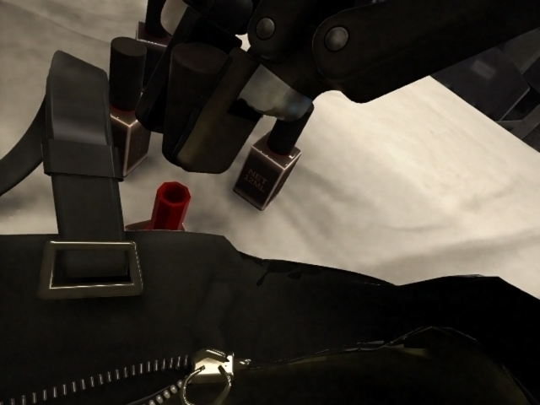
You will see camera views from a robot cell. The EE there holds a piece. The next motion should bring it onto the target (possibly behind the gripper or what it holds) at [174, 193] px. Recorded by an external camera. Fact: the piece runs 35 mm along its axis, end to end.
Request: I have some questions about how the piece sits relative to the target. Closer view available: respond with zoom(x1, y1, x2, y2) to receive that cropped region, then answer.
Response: zoom(80, 60, 310, 290)
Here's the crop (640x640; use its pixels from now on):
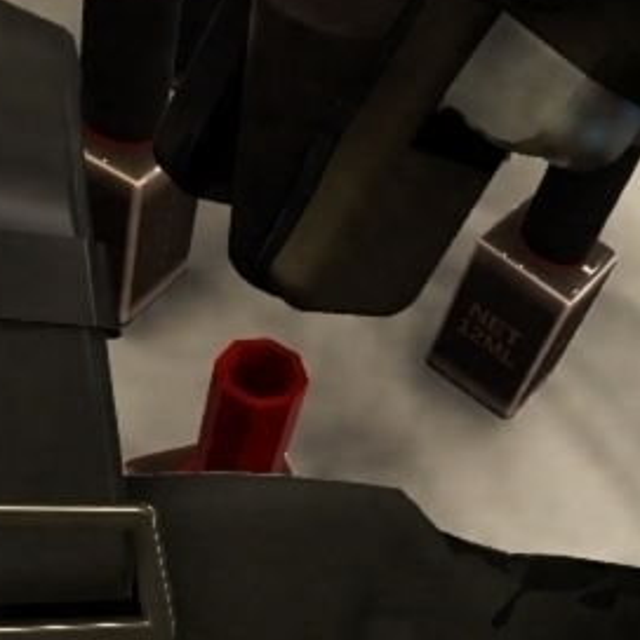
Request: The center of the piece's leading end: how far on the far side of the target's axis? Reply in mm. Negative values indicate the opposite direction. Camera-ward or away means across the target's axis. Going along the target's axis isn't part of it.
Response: -0.2
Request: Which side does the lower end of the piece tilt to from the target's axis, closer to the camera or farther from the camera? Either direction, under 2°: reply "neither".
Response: closer
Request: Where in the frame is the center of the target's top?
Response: (262, 371)
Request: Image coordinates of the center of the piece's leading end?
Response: (298, 256)
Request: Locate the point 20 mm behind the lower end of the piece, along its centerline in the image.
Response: (321, 117)
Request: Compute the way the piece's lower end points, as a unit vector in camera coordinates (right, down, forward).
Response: [-0.28, 0.67, 0.69]
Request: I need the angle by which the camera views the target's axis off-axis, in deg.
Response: 41
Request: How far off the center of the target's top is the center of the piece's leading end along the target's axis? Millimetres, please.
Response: 22.7 mm
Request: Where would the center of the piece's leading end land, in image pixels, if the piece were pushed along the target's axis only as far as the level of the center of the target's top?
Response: (266, 373)
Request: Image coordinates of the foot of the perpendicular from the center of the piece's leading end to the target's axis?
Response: (293, 254)
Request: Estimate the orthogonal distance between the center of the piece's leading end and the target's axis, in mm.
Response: 0.7
